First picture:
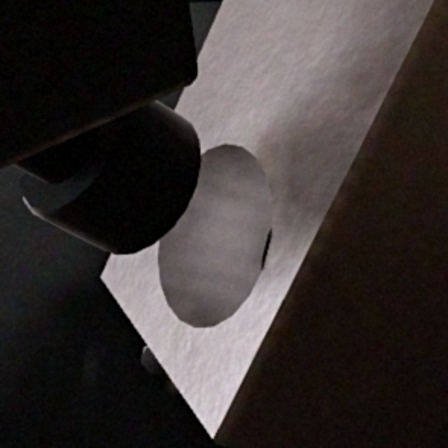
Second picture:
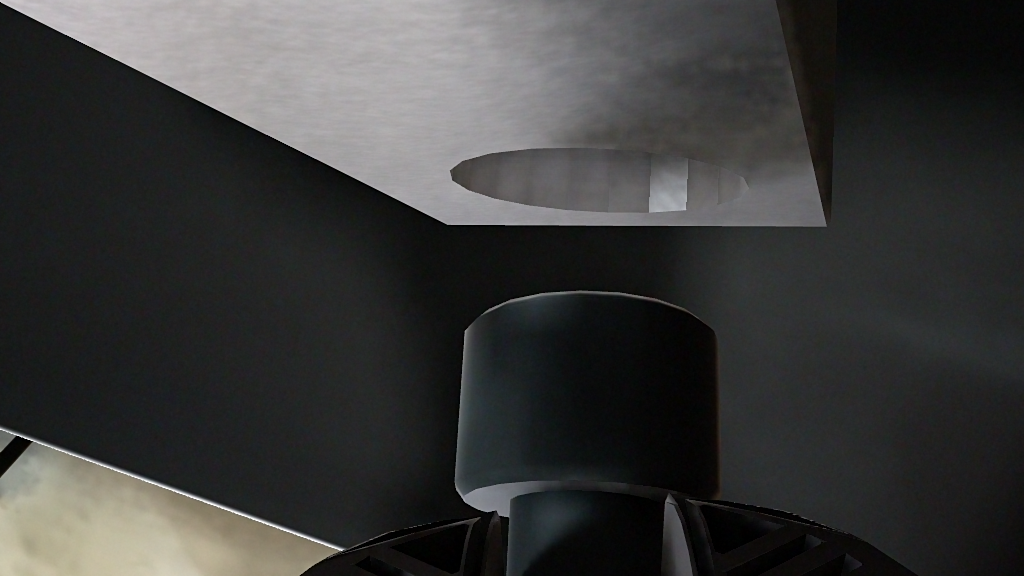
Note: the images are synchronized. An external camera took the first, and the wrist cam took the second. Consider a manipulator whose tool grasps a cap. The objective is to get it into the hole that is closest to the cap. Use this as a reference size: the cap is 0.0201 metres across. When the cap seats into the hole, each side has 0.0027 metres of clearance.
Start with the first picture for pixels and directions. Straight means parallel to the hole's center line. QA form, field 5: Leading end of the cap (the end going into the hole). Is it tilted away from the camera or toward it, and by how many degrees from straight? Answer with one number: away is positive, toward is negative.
9°
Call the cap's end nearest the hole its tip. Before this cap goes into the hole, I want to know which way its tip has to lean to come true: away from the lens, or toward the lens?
Toward the lens
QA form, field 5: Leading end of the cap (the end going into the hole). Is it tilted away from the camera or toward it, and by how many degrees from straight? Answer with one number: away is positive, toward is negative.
9°
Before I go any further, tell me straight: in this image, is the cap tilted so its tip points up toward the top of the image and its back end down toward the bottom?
No
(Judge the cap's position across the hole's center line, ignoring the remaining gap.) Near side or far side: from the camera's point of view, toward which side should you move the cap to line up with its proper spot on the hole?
Far side
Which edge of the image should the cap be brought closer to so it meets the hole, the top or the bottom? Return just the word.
bottom
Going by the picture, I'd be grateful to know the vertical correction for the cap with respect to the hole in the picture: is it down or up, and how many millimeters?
Down, 4.2 mm
